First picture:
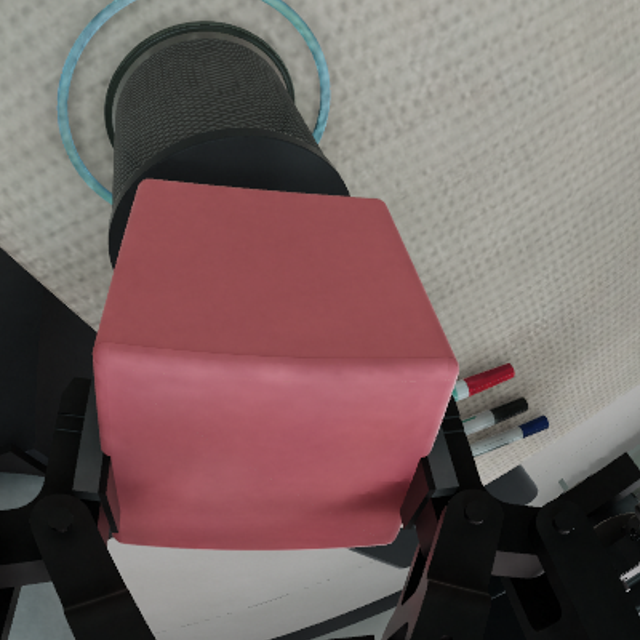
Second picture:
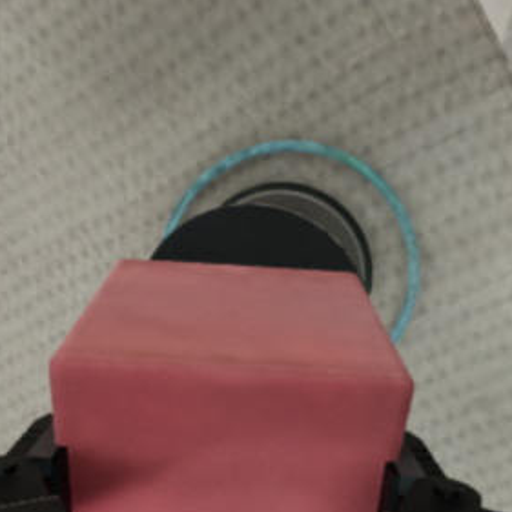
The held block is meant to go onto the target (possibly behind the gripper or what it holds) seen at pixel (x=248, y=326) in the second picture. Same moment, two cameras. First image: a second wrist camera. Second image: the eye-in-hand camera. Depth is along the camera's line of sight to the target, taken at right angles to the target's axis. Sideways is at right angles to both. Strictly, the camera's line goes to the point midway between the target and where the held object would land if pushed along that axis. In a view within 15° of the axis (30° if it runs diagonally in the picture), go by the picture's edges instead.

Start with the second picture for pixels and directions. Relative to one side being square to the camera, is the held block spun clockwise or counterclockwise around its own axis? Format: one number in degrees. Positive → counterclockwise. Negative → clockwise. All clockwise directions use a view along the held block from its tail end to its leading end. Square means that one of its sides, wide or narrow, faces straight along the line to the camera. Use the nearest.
-1
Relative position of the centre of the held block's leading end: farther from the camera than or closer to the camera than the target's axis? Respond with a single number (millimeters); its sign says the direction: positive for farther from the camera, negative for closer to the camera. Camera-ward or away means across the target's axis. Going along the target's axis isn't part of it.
+6
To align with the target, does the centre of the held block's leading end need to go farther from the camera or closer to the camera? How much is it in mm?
6 mm closer
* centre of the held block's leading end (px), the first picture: [256, 291]
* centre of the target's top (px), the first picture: [235, 245]
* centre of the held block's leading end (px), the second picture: [229, 370]
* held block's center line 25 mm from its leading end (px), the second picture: [226, 411]
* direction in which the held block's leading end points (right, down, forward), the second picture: [0.01, -0.39, 0.92]
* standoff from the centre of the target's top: 29 mm
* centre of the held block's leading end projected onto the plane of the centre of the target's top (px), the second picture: [245, 342]
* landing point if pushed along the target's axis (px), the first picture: [238, 231]
